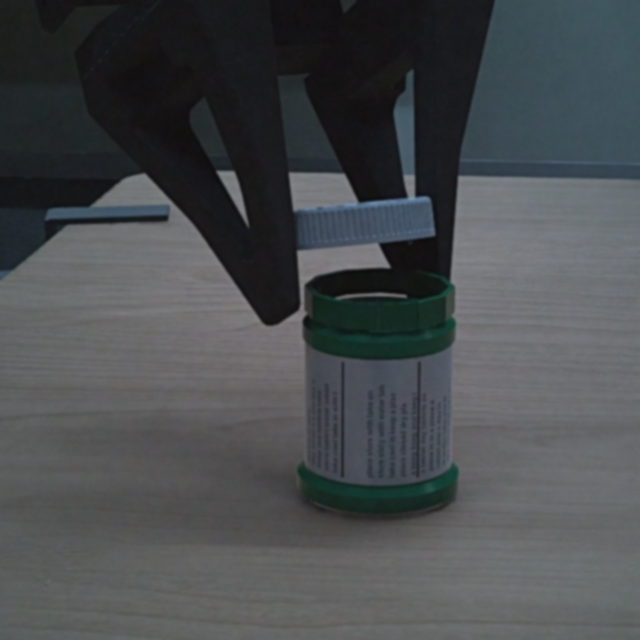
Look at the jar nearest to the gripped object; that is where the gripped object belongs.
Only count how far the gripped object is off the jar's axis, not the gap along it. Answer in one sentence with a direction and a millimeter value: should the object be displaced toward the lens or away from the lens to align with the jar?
It should be displaced 10.7 mm toward the lens.

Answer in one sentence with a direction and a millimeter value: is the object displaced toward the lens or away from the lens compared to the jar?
It is displaced 10.7 mm away from the lens.

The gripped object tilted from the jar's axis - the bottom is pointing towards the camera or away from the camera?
towards

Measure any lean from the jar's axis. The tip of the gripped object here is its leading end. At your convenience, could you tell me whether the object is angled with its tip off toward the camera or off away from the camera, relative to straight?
Toward

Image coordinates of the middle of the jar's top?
(379, 285)

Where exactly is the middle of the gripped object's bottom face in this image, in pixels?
(349, 243)

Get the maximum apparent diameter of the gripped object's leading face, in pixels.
171 px

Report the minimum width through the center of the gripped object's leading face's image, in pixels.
5 px

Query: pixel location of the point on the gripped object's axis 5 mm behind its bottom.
(347, 223)

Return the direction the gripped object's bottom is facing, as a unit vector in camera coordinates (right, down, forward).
[0.10, 0.99, 0.06]

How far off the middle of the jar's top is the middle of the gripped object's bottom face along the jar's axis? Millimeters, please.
7.4 mm

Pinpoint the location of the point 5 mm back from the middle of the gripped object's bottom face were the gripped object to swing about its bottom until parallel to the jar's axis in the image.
(349, 223)

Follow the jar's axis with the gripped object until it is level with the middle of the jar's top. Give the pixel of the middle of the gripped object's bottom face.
(349, 274)
